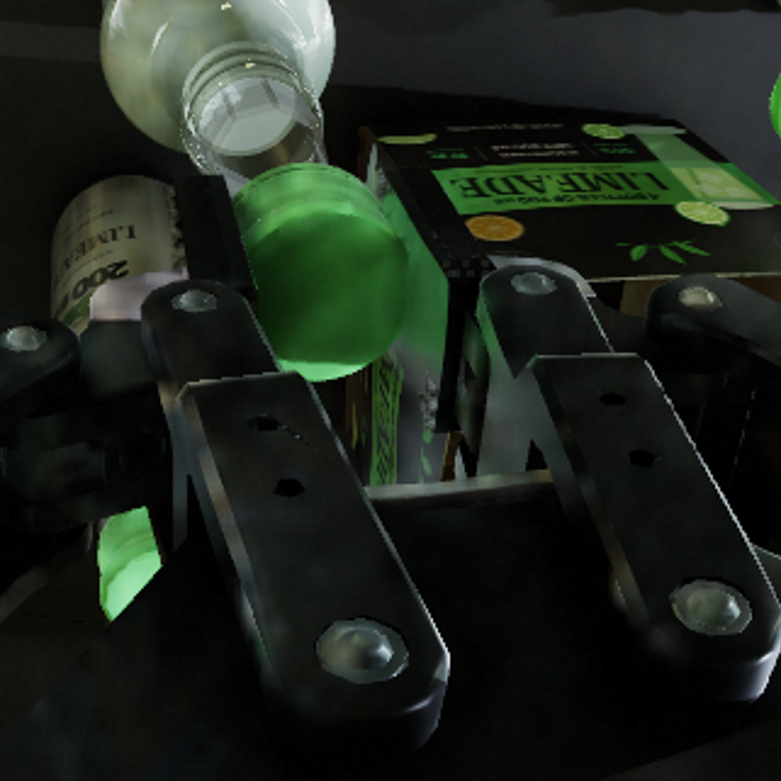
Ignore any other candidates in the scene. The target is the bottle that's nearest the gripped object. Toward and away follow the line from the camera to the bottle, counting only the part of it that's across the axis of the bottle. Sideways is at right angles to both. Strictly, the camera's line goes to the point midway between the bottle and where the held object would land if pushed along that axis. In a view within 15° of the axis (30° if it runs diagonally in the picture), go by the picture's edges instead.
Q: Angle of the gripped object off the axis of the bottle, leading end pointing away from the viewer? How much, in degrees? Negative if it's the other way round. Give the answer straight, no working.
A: 0
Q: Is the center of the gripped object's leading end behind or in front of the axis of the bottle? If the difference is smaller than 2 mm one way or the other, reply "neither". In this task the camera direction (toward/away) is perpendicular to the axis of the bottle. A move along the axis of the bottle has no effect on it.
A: behind
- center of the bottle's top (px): [267, 161]
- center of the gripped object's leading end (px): [300, 243]
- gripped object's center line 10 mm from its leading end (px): [313, 275]
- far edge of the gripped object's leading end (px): [328, 313]
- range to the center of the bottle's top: 19.2 cm
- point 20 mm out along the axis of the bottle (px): [288, 211]
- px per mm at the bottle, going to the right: 6.2
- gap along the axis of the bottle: 25.3 mm
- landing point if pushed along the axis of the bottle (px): [272, 176]
